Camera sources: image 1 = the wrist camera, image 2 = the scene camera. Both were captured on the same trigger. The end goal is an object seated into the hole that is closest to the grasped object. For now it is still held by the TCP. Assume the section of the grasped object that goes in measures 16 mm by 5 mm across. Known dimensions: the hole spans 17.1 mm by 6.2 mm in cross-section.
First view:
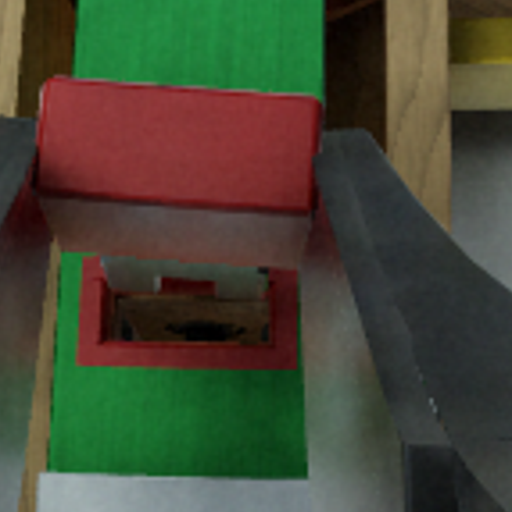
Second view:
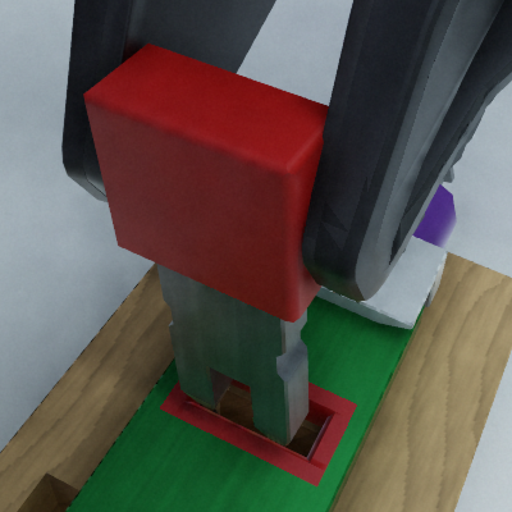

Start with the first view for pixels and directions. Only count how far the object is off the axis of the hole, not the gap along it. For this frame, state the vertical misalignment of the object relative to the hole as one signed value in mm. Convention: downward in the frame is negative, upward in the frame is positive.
+3.1 mm
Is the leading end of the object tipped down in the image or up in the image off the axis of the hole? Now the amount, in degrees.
Up, 2°
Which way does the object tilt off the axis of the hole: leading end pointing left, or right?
Left
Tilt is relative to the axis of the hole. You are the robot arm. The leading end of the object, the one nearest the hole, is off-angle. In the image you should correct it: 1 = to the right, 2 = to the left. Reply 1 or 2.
1
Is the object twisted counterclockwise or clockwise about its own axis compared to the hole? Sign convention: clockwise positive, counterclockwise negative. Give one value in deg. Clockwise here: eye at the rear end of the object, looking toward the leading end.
+3
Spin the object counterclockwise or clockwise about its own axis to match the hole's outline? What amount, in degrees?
Counterclockwise, 3°
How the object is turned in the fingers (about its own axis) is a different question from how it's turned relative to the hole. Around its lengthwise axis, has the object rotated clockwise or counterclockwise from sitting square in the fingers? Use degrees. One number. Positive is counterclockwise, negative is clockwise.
-2
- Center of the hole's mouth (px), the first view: [187, 313]
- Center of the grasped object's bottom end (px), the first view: [189, 279]
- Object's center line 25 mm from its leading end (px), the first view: [184, 224]
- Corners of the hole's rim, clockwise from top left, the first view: [106, 282], [271, 284], [270, 344], [103, 341]
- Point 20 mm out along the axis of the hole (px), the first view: [167, 269]
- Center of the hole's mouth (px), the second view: [260, 406]
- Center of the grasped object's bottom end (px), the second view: [245, 416]
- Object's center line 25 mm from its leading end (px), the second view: [232, 292]
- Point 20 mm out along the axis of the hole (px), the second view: [261, 321]
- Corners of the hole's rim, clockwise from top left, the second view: [215, 359], [330, 413], [307, 457], [189, 399]
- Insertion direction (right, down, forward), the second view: [-0.11, 0.74, 0.66]
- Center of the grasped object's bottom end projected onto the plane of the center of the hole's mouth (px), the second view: [246, 426]
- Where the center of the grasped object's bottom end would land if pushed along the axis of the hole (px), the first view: [191, 285]
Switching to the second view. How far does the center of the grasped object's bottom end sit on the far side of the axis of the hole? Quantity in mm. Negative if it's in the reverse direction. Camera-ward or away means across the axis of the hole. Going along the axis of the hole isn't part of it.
-2.6
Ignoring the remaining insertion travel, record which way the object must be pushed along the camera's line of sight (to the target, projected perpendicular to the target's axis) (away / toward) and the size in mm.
Away, 2.6 mm
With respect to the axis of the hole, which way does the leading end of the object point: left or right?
Right
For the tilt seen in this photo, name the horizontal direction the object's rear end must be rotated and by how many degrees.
Right, 3°
